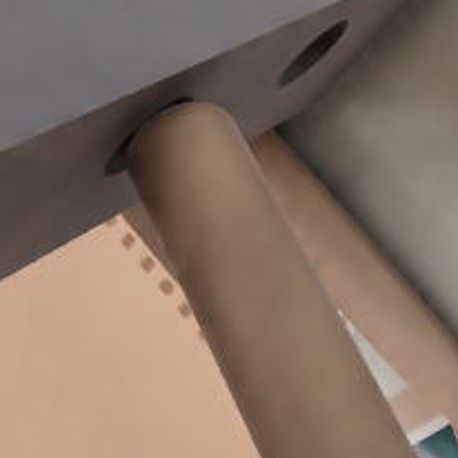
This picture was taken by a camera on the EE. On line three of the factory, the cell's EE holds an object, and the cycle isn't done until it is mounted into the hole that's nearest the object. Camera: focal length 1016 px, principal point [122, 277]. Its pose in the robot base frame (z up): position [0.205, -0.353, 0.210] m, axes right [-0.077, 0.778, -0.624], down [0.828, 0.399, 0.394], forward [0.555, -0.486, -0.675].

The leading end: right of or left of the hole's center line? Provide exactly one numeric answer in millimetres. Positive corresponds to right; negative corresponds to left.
3
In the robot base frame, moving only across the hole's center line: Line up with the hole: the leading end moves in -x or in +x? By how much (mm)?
+x, 6 mm
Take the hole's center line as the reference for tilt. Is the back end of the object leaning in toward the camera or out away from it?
toward
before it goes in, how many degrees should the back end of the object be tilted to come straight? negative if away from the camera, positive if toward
-22°
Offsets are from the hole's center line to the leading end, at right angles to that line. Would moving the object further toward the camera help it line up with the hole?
No
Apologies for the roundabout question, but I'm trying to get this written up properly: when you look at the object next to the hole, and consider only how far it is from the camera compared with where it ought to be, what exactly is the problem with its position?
It's too close to the camera
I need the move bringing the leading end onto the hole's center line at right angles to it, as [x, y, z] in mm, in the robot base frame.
[6.4, -3.7, -3.6]
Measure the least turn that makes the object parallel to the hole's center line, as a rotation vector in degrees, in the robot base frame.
[-21, 12, -5]
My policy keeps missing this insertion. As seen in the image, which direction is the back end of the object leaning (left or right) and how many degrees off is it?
Left, 12 degrees
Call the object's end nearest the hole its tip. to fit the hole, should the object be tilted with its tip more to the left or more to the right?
left
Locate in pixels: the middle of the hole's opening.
[148, 136]
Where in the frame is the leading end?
[169, 126]
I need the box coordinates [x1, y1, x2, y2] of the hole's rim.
[103, 95, 193, 176]
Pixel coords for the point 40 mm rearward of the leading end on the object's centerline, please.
[290, 364]
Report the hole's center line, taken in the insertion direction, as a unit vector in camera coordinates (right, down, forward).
[-0.64, -0.76, 0.15]
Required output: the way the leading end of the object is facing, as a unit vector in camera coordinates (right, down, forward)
[-0.35, -0.81, 0.47]
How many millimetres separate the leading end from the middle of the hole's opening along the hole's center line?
3 mm
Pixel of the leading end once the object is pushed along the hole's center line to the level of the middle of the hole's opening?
[157, 112]
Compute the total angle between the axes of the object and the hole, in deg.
25°
